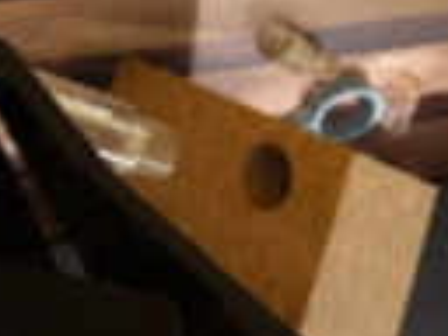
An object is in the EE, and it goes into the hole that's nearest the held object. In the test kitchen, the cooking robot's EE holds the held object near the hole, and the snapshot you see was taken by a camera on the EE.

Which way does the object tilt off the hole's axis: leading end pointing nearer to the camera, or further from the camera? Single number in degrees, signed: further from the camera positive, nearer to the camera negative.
1
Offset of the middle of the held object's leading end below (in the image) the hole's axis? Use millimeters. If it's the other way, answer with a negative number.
3.3
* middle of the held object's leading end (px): (160, 152)
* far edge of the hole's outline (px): (242, 167)
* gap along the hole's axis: 29.8 mm
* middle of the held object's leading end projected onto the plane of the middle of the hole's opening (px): (257, 188)
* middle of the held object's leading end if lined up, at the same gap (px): (170, 138)
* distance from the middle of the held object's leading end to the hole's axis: 3.6 mm
